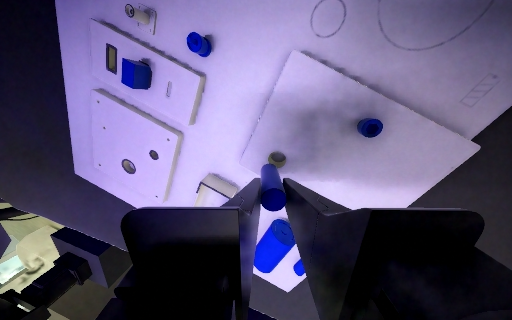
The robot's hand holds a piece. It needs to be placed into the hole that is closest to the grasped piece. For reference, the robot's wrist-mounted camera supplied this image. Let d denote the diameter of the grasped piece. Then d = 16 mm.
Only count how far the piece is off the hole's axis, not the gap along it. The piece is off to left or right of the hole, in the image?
Left
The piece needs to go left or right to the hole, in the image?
Right
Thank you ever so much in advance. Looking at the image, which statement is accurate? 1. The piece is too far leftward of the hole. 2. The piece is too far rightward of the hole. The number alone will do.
1
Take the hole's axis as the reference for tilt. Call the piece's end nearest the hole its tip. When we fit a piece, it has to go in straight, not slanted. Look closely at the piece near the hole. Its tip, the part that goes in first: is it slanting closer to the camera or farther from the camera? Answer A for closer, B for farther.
B
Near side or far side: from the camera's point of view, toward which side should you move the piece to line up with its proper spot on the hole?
Near side
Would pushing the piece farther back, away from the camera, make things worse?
Yes
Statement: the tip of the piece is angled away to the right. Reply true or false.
false
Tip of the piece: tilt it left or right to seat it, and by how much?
Right by 10°
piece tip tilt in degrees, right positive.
-10
